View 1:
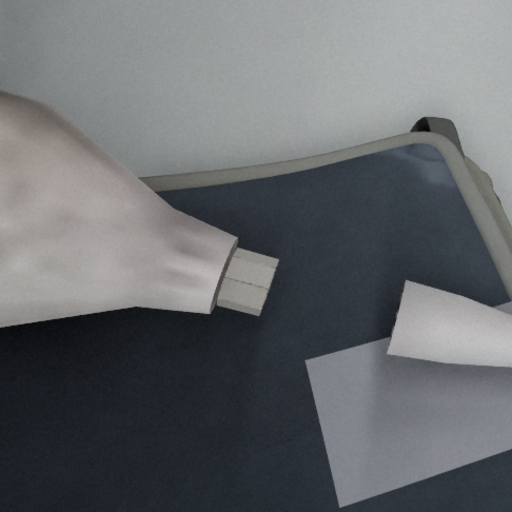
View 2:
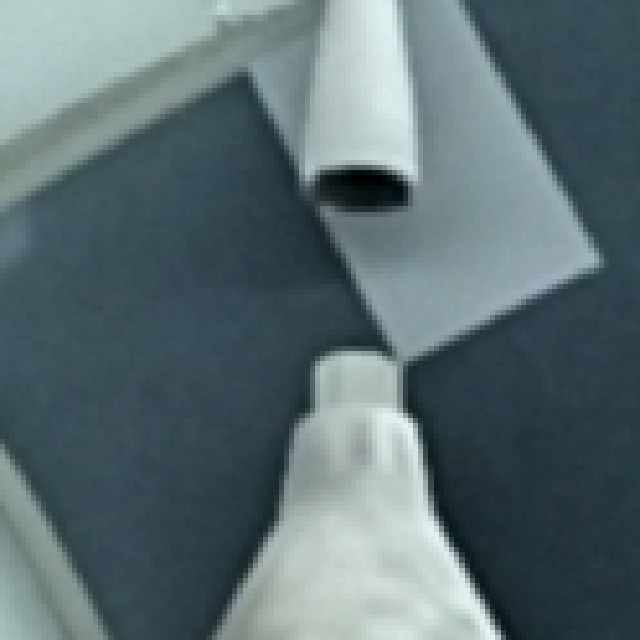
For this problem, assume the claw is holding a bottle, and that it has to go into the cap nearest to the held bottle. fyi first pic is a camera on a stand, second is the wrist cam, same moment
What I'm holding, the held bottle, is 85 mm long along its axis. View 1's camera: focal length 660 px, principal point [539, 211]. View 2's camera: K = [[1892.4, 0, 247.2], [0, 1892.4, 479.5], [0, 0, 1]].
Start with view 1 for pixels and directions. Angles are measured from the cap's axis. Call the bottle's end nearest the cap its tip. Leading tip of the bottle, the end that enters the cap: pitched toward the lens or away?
Away
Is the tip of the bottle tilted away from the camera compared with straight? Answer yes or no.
yes
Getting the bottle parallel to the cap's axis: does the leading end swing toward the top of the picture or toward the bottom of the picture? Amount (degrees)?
Up, 3°
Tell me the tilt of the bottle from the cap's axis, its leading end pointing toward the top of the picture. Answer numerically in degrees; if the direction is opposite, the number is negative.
-3
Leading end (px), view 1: [269, 287]
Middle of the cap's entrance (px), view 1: [396, 316]
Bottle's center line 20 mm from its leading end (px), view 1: [163, 259]
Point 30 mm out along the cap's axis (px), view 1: [249, 284]
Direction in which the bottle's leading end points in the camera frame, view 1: [0.90, 0.31, 0.31]
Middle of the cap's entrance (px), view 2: [360, 190]
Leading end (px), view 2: [356, 372]
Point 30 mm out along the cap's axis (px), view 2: [358, 400]
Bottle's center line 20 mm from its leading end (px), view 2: [356, 511]
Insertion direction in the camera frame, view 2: [0.03, -0.96, 0.29]
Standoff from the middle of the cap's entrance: 26.1 mm
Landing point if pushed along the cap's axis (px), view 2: [358, 191]
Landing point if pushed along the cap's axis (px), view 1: [396, 315]
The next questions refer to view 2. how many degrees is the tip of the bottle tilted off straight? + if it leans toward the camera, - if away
-8°
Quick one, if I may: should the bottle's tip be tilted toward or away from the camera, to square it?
Toward
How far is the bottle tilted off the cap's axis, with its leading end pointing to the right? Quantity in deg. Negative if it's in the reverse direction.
0
